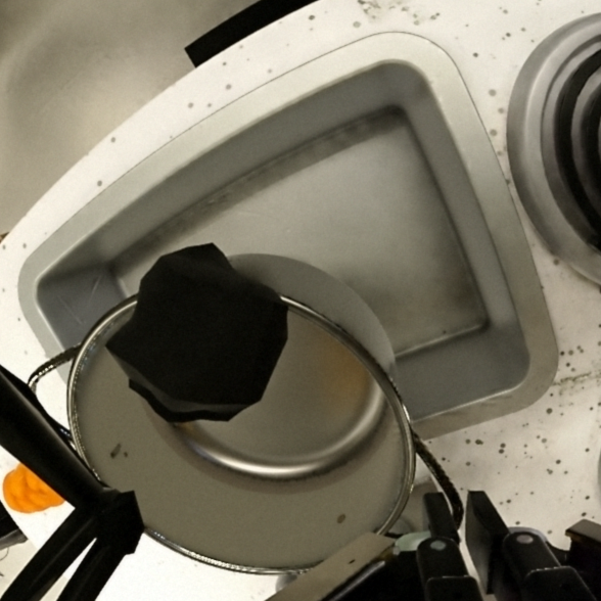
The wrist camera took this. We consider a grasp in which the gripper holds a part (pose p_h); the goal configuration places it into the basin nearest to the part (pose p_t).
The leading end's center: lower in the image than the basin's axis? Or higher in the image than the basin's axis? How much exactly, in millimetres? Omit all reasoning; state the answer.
lower, 22.4 mm

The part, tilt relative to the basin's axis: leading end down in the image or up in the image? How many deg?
up, 5 deg

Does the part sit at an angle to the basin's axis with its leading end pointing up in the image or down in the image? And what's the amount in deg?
up, 5 deg

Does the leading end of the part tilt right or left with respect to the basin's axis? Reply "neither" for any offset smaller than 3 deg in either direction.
neither

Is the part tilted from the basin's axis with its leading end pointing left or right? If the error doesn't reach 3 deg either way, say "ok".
ok

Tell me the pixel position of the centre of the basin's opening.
(252, 318)

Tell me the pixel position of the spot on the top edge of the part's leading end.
(251, 263)

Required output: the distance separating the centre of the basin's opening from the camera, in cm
22.1 cm

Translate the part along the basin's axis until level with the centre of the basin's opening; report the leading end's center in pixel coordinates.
(274, 361)
